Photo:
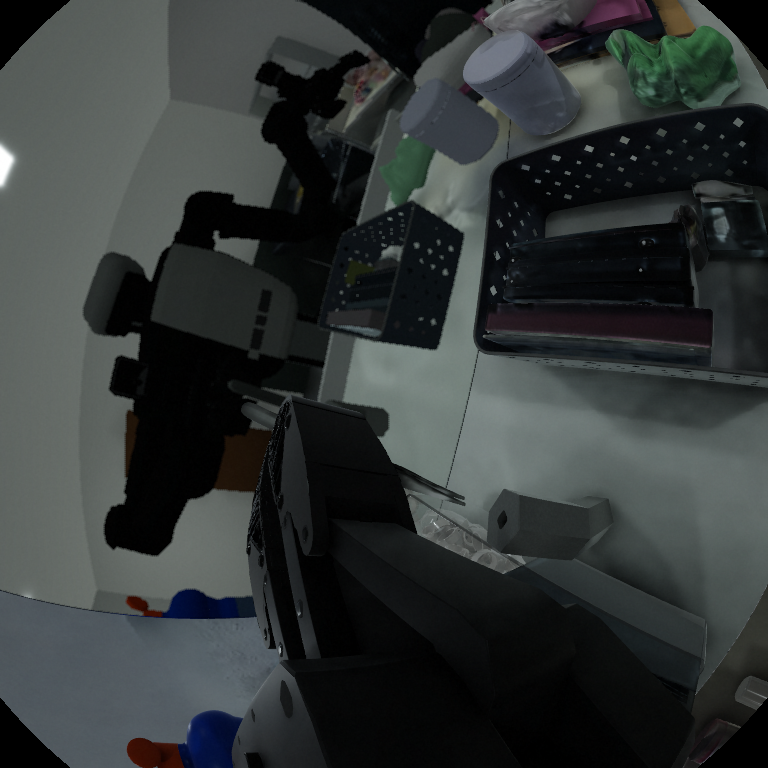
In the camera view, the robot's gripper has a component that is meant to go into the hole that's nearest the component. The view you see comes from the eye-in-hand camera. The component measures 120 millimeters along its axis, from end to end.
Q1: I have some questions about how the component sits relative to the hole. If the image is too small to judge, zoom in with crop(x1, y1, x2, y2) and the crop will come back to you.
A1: crop(410, 450, 520, 560)
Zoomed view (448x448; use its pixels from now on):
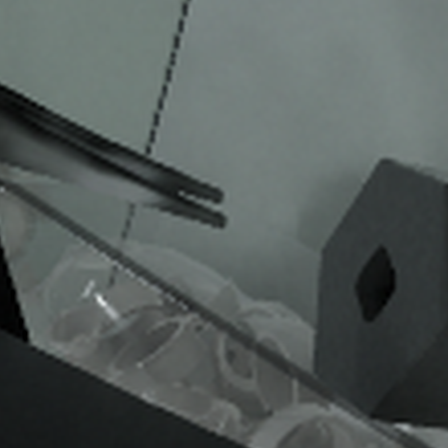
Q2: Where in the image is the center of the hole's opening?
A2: [375, 284]
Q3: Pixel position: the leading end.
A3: [222, 209]
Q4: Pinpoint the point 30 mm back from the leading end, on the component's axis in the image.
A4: [6, 128]
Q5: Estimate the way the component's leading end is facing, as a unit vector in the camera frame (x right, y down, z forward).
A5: [0.91, 0.40, 0.05]
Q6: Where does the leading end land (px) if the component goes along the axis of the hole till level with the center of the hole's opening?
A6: [353, 237]
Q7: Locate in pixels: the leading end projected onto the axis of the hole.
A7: [239, 258]
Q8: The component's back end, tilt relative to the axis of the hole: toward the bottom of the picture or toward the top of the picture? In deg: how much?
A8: up, 7 degrees
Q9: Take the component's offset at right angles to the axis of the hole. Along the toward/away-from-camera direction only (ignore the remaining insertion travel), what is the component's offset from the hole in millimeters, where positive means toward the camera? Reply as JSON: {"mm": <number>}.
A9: {"mm": -8.6}
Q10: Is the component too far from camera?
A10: Yes
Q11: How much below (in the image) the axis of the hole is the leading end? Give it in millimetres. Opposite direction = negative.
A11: -5.4
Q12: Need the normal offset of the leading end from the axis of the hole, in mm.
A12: 10.2 mm
